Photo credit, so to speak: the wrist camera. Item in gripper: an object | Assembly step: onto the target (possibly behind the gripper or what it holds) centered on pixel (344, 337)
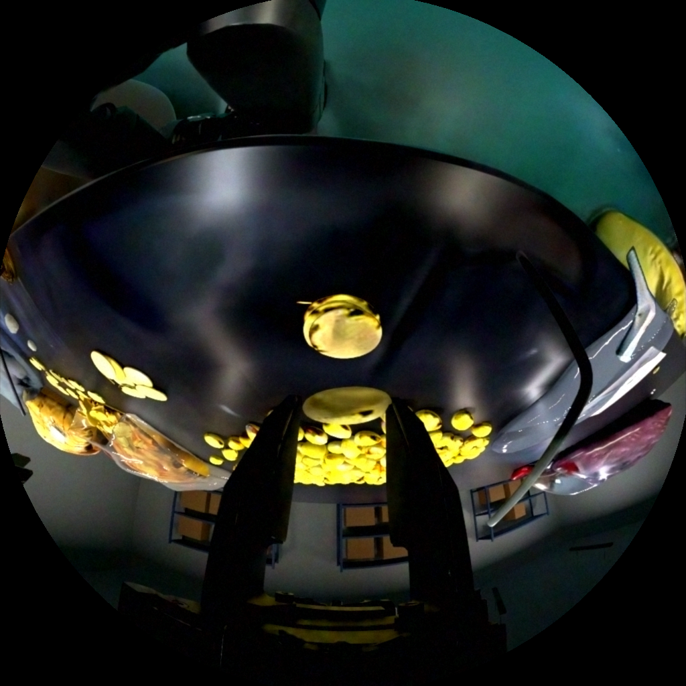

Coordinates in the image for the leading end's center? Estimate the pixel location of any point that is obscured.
[347, 403]
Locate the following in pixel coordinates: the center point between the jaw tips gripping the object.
[347, 399]
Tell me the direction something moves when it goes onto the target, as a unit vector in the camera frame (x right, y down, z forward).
[-0.01, -0.76, 0.65]
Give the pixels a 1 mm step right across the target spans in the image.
2.2
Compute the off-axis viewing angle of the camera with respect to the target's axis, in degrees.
48
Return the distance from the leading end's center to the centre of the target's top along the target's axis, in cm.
3.34
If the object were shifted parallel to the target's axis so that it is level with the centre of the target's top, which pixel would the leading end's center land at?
[345, 337]
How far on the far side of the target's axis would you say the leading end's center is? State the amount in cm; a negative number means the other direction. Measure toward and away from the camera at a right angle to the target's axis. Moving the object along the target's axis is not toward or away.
-0.04
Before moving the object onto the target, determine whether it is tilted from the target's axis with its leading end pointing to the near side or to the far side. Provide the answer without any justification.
near side
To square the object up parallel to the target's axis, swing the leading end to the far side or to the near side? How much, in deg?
4° to the far side
